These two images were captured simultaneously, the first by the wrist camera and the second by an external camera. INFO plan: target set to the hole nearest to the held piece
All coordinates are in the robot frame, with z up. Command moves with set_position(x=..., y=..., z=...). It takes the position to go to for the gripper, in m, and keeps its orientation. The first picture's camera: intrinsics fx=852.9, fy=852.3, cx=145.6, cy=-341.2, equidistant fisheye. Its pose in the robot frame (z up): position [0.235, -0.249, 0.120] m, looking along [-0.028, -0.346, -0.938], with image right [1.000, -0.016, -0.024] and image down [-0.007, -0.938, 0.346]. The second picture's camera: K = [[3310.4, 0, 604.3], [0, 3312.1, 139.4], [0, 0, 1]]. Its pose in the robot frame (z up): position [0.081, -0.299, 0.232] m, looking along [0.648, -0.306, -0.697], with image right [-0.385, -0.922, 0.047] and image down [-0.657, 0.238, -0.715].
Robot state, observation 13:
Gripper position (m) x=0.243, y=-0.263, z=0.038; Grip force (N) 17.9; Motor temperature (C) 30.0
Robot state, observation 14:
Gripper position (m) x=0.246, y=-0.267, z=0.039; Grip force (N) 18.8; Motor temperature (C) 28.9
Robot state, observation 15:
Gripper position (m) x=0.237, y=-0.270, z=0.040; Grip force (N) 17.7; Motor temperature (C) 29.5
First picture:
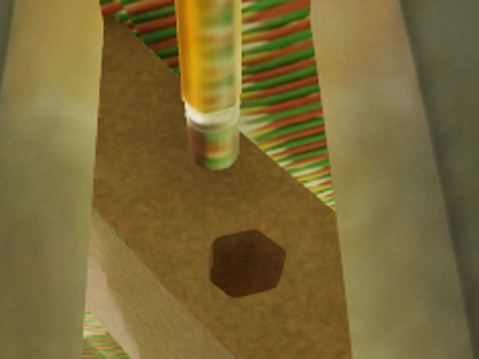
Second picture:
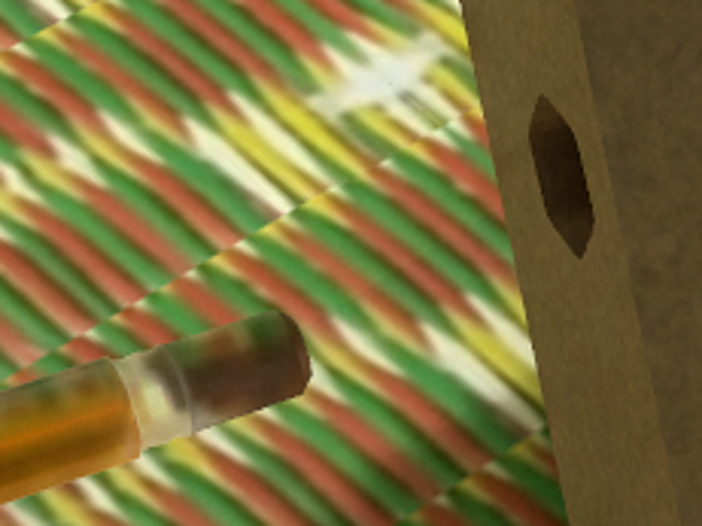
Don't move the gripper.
set_position(x=0.237, y=-0.270, z=0.040)
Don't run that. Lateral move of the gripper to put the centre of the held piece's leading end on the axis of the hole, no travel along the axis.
set_position(x=0.242, y=-0.270, z=0.045)
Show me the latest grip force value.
17.7 N
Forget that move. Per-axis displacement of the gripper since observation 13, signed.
x=-0.006, y=-0.007, z=0.002
